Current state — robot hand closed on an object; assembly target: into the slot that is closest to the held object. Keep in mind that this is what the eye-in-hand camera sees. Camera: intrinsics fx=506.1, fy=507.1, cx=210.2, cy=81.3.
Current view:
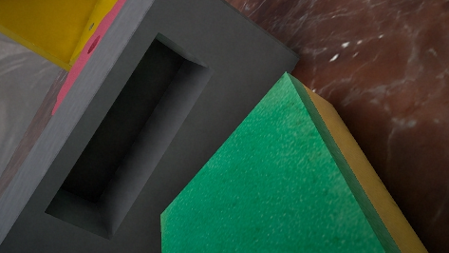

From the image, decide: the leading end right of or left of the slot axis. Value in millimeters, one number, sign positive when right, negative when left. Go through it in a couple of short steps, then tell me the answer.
Leading end at [243, 160], slot at [133, 138]
Gap along the axis ≈ 21.2 mm
Pushed straight in, it lands at [219, 143]
Its miss has a component of 86.6 px right
Scale that way ≈ 2.6 px/mm
Offset = 86.6 / 2.6 = 33.3 mm
So: 33.3
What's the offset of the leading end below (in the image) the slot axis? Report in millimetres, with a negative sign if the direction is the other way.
5.7
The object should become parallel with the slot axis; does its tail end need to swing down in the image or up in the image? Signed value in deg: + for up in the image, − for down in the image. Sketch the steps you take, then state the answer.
Leading end at [243, 160]
30 mm back along its center line: [261, 222]
If it were straight, that would be at [287, 192]
The difference has a component of 28.7 px down in the image
At about 3.25 px/mm, that's 28.7 / 3.25 = 8.8 mm
Its tail end leans asin(8.8 / 30) = 17° that way, so its leading end points up in the image
So: 17
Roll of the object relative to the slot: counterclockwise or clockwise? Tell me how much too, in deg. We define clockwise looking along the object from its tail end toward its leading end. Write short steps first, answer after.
Across its leading end, its midline runs from [184, 225] to [309, 87]
Matched to the slot, that would run from [183, 225] to [310, 88]
So it's rolled about 1° counterclockwise
So: counterclockwise, 1°
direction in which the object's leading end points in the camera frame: [-0.12, -0.46, 0.88]
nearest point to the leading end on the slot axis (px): [148, 156]
